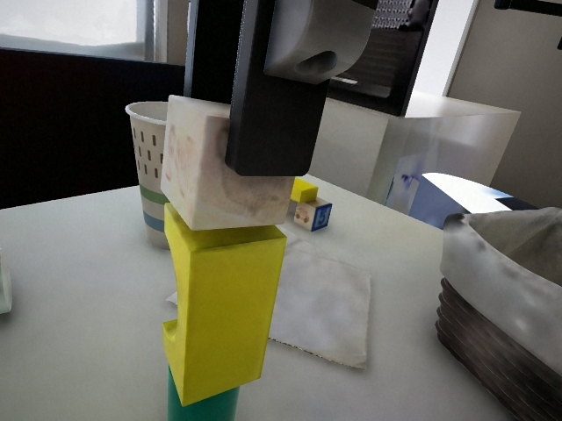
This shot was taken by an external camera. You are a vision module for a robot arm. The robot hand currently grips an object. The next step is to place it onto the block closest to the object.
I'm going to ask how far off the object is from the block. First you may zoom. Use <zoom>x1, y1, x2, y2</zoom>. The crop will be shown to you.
<zoom>80, 110, 300, 330</zoom>
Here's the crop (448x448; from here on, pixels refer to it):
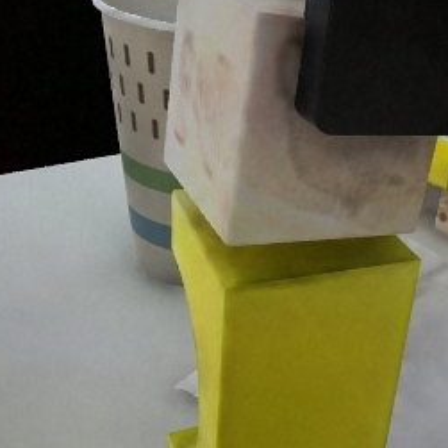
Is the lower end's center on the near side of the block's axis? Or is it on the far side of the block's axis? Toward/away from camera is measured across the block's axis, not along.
Near side
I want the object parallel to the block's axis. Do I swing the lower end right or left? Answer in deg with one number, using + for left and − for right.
-4
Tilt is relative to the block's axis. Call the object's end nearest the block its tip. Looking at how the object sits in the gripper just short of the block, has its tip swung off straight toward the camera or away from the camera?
Its tip has swung 3° toward the camera.
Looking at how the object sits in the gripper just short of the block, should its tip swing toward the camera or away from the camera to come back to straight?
Its tip should swing 3° away from the camera.
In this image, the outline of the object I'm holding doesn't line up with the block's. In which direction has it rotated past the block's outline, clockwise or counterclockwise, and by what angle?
Counterclockwise, 3°.
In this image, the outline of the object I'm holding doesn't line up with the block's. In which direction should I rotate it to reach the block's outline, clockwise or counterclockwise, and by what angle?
Clockwise, 3°.
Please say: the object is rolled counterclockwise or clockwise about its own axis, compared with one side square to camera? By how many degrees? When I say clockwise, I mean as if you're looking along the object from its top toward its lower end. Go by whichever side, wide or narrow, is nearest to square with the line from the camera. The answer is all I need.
Counterclockwise, 27°
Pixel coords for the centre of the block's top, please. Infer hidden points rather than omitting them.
(292, 223)
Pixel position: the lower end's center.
(286, 197)
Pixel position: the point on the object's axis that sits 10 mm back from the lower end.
(296, 133)
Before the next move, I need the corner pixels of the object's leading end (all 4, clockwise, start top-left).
(161, 162), (328, 162), (416, 235), (225, 249)
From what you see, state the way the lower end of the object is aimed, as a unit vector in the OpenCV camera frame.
[-0.21, 0.91, 0.36]
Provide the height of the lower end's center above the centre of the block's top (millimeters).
5 mm
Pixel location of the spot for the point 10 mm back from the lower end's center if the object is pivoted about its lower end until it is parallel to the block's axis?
(292, 134)
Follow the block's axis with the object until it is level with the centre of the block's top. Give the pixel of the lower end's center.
(283, 225)
